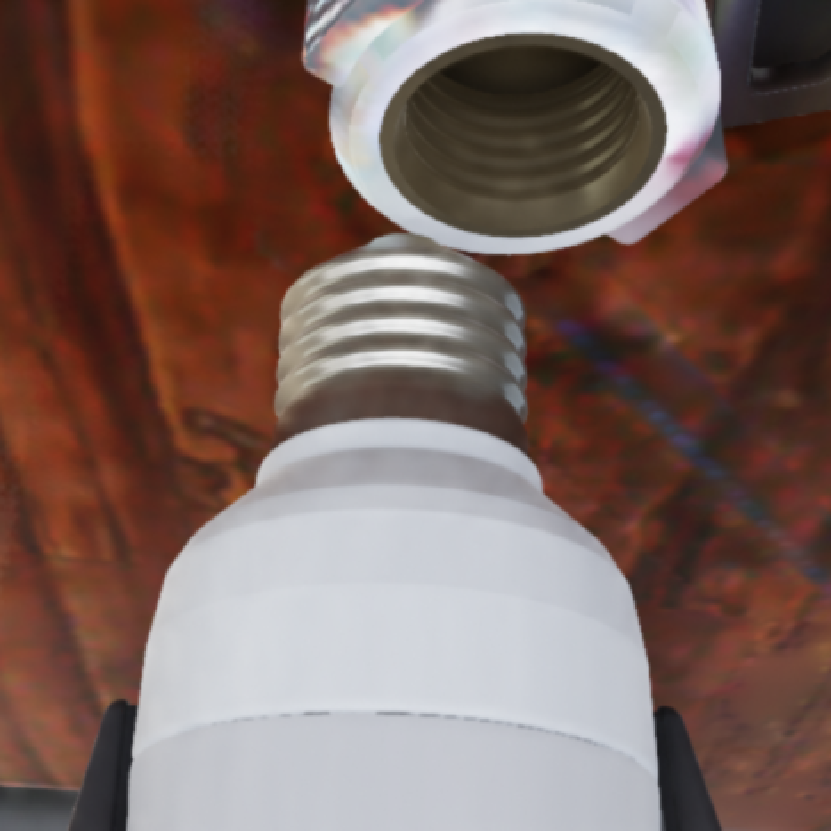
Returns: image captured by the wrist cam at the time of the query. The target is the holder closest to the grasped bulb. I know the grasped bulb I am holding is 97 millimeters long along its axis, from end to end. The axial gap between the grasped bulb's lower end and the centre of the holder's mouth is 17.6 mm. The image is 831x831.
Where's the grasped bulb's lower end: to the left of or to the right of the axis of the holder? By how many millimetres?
Left, 13 mm

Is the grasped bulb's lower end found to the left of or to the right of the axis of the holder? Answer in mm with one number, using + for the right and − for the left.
-13

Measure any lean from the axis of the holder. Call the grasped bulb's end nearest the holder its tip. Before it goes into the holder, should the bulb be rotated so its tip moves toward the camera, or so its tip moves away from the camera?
It should be rotated so its tip moves away from the camera.

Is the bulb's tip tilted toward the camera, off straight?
Yes.

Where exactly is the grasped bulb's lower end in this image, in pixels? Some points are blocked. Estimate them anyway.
(404, 256)

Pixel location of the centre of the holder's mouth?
(521, 143)

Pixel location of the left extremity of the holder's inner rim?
(394, 145)

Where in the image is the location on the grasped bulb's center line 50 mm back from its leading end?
(393, 702)

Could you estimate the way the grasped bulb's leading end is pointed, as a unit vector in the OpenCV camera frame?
[0.05, -0.88, 0.47]

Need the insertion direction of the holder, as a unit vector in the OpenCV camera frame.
[0.06, -0.82, 0.57]

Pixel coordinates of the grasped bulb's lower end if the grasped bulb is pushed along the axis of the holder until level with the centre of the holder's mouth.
(407, 142)
